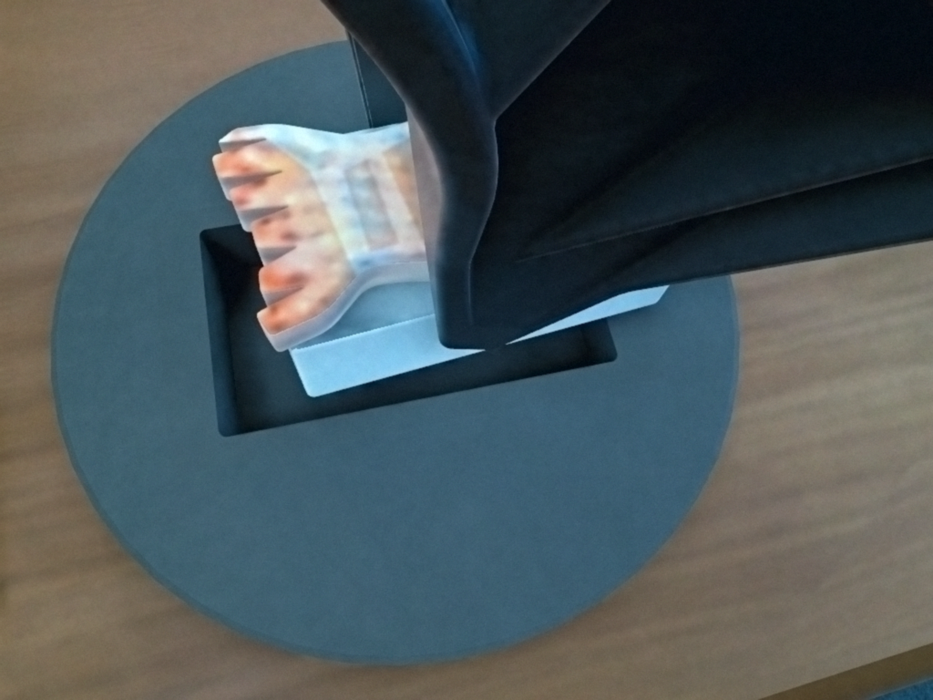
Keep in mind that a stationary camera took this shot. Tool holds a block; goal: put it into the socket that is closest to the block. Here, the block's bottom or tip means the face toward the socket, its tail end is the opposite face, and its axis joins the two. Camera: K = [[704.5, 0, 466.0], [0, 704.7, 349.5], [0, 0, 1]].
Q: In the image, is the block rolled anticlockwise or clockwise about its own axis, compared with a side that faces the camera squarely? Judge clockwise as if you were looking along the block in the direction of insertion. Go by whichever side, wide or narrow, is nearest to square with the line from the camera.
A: anticlockwise

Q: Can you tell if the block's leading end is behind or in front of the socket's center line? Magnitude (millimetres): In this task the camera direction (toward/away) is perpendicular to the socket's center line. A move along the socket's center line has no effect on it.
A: 5.3 mm behind

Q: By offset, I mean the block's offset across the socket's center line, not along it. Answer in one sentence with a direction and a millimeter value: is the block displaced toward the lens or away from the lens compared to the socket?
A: It is displaced 5.3 mm away from the lens.

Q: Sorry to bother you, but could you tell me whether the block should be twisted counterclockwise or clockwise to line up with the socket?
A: Clockwise

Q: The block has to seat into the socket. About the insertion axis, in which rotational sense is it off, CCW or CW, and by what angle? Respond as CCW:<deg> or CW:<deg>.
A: CCW:5

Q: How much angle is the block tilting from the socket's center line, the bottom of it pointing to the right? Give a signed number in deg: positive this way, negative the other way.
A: -1

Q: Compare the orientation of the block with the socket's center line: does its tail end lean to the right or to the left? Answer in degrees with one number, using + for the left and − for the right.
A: -1

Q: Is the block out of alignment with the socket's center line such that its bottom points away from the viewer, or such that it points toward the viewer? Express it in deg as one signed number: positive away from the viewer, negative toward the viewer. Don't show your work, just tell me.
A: -1
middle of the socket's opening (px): (404, 293)
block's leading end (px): (461, 265)
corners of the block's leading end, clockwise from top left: (264, 226), (587, 152), (658, 304), (308, 400)
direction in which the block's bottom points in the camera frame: [-0.07, 0.39, 0.92]
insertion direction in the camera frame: [-0.05, 0.37, 0.93]
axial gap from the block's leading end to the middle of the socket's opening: 1.8 mm
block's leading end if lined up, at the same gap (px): (404, 289)
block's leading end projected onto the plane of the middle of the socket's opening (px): (461, 269)
